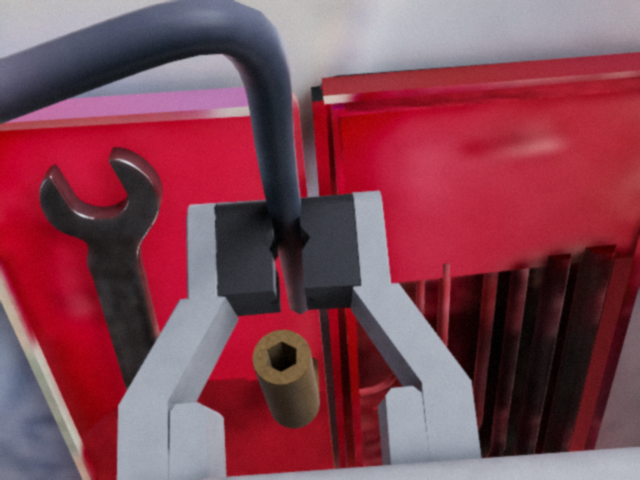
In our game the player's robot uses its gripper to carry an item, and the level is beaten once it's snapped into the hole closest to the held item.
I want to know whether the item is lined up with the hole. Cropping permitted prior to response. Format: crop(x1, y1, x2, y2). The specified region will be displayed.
crop(210, 210, 410, 410)
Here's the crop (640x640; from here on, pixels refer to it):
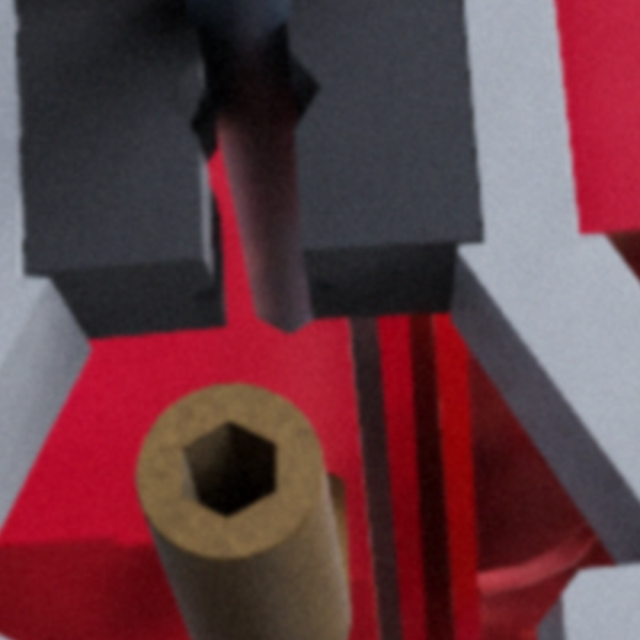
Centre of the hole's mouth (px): x=228, y=468
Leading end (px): x=288, y=297
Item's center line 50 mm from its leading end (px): x=252, y=90
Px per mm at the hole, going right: 11.0
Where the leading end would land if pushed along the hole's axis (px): x=315, y=443

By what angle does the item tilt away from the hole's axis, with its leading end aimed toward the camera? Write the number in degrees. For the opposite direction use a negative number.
-11

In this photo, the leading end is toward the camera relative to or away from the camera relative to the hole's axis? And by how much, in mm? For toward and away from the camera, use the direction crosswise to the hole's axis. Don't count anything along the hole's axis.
Away, 0.5 mm

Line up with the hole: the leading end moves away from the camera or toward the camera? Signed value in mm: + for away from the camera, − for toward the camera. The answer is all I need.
-0.5
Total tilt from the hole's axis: 11°
